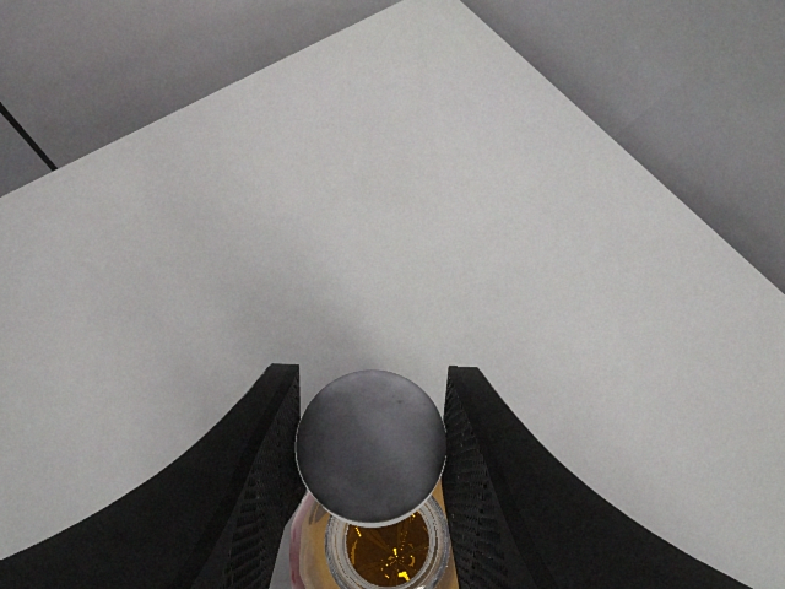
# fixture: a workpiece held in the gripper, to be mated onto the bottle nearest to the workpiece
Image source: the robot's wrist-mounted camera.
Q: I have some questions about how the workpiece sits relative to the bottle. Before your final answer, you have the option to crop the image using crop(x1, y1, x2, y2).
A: crop(200, 229, 560, 589)
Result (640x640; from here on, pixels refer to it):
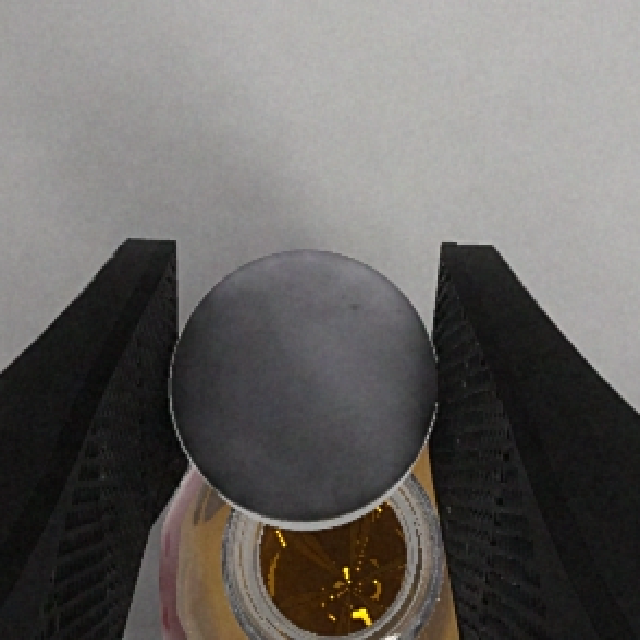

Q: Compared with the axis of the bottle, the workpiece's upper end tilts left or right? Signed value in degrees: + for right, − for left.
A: 2

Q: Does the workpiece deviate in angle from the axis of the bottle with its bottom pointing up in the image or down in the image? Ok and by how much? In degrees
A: 0°

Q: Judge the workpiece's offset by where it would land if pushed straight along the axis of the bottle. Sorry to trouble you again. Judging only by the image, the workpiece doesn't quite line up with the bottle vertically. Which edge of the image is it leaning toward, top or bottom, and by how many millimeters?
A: Top, 15.9 mm

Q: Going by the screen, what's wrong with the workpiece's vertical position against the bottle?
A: It's high

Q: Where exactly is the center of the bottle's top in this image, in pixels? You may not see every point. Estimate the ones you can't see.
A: (330,543)

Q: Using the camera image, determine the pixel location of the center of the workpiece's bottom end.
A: (306,397)

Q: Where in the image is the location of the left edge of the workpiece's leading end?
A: (182,396)

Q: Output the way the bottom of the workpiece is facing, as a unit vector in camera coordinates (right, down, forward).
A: [-0.01, 0.44, 0.90]

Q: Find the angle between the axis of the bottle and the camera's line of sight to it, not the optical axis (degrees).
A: 4

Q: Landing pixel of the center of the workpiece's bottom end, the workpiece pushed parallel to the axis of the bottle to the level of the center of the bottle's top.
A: (310,410)

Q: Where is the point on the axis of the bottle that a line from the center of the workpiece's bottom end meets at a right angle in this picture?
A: (327,538)
